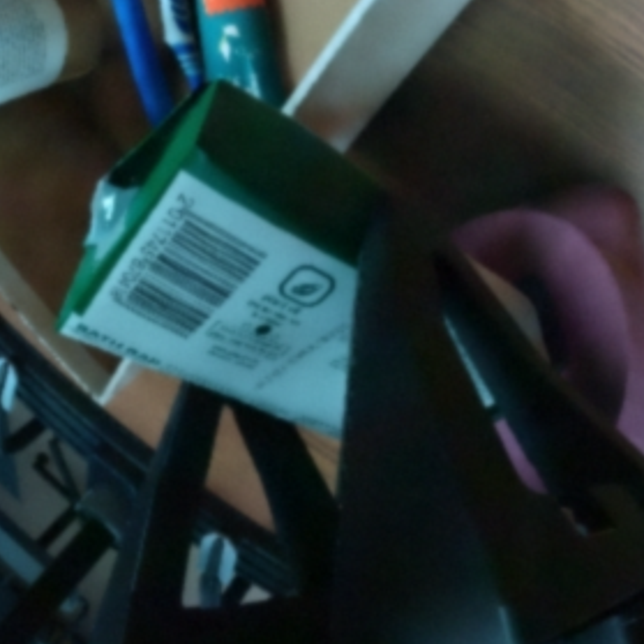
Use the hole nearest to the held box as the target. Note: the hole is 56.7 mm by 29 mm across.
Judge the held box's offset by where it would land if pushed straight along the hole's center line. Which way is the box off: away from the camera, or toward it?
toward

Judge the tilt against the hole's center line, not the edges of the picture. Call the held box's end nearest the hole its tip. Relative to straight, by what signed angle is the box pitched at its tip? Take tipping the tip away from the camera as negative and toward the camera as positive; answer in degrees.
-2°

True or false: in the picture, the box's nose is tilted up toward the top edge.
False

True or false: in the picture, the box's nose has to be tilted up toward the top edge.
True

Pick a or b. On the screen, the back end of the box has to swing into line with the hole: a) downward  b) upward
a
